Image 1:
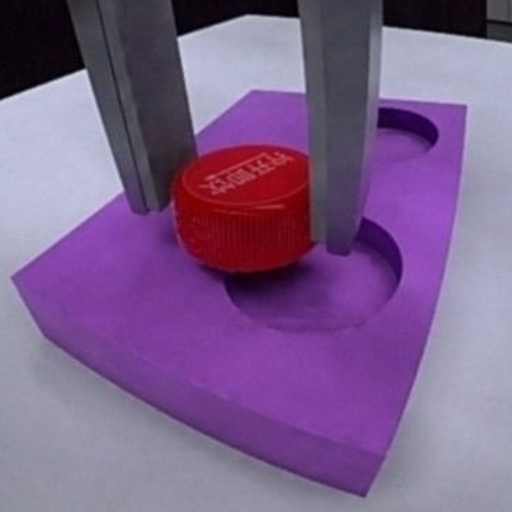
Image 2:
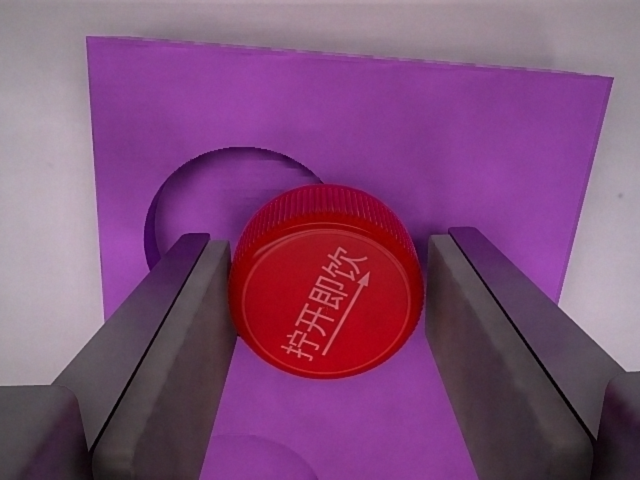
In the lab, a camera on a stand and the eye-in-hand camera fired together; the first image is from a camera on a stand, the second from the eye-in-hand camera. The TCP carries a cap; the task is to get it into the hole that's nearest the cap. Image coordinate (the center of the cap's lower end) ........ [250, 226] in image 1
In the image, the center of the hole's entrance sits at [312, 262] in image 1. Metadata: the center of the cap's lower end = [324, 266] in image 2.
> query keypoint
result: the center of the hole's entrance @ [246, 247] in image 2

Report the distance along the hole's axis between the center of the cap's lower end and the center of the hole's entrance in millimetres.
5.1 mm
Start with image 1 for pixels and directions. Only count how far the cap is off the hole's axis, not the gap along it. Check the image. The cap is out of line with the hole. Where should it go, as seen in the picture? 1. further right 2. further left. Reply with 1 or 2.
1
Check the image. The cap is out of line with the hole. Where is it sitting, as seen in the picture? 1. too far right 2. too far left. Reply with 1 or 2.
2
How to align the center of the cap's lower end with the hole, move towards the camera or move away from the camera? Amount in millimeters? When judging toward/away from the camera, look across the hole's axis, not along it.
6.9 mm towards
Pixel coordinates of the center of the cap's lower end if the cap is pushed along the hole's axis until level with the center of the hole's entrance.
[253, 245]
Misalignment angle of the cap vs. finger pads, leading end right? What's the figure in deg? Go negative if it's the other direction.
0
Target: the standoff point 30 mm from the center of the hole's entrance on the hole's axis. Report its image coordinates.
[306, 123]
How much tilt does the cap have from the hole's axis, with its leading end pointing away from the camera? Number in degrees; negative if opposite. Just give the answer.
-5
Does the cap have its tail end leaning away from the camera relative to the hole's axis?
Yes
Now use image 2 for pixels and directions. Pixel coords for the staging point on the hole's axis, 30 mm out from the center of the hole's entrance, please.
[223, 334]
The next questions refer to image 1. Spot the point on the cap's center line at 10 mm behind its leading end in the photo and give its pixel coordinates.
[248, 183]
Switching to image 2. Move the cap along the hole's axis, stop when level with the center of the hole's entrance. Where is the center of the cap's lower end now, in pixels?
[323, 255]
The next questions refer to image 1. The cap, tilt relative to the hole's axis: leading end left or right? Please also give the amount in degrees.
3 degrees left
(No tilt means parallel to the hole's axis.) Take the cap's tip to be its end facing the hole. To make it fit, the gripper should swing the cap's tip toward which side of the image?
Right
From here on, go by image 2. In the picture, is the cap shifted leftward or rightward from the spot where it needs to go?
It's shifted rightward.
